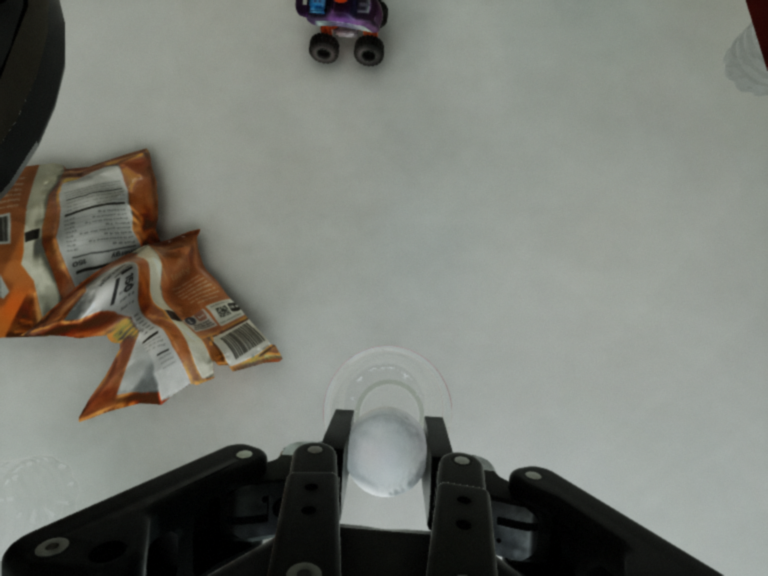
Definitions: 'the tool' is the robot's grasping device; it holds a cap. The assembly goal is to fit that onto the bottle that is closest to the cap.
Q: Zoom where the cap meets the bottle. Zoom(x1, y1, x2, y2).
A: zoom(300, 350, 520, 570)
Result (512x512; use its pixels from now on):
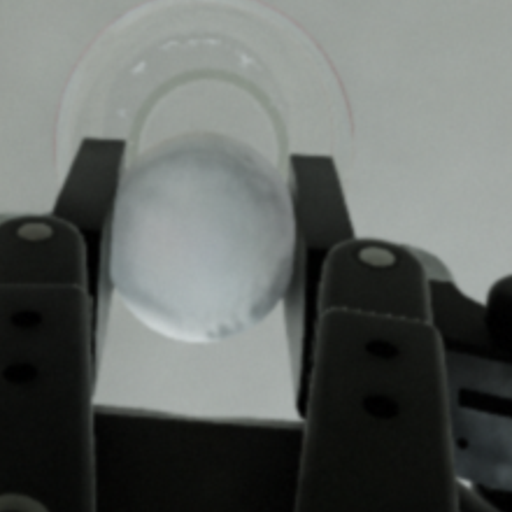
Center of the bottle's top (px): (208, 153)
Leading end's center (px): (201, 222)
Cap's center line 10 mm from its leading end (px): (200, 246)
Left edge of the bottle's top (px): (138, 153)
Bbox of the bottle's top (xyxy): [139, 81, 277, 226]
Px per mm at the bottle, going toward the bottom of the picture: 6.4
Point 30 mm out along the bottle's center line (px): (207, 161)
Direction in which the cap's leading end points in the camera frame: [0.03, 0.01, 1.00]

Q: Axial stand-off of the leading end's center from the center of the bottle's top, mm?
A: Can't tell exactly from nearly end-on: probably 2 to 22 mm. A side view would help.
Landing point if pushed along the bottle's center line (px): (202, 217)
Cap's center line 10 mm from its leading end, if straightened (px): (201, 229)

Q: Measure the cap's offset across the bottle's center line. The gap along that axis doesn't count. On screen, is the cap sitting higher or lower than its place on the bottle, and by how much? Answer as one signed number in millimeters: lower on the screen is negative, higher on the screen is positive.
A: -10.0 mm

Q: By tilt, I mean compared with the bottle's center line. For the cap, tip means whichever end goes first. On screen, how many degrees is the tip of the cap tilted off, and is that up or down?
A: 13°, up

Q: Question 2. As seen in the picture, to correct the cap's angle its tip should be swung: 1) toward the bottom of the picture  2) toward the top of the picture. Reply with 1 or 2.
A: 1
